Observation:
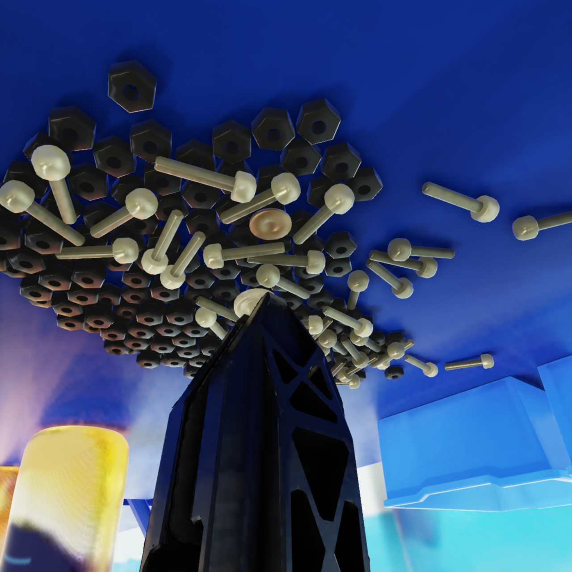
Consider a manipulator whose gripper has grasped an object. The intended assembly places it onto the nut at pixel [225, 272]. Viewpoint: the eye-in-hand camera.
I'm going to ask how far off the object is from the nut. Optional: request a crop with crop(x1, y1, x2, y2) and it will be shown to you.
crop(190, 210, 340, 360)
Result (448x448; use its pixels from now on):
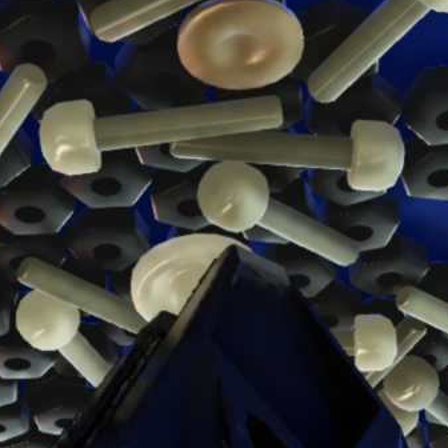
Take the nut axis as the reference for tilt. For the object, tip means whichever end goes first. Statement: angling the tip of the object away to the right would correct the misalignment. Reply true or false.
true
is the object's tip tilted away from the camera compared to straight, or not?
yes
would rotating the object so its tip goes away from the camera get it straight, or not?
no
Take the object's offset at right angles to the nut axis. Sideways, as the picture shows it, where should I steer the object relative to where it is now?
Further left
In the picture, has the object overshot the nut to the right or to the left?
It has overshot to the right.
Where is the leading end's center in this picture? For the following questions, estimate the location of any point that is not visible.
(196,277)
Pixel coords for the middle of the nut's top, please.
(106,186)
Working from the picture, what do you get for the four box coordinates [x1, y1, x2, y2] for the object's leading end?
[131, 233, 260, 318]
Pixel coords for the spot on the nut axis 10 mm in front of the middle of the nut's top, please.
(103,277)
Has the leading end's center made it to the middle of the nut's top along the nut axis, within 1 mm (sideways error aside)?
No
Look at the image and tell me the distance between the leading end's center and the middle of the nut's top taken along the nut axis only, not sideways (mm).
10.3
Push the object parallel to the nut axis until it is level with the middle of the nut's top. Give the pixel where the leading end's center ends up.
(194,184)
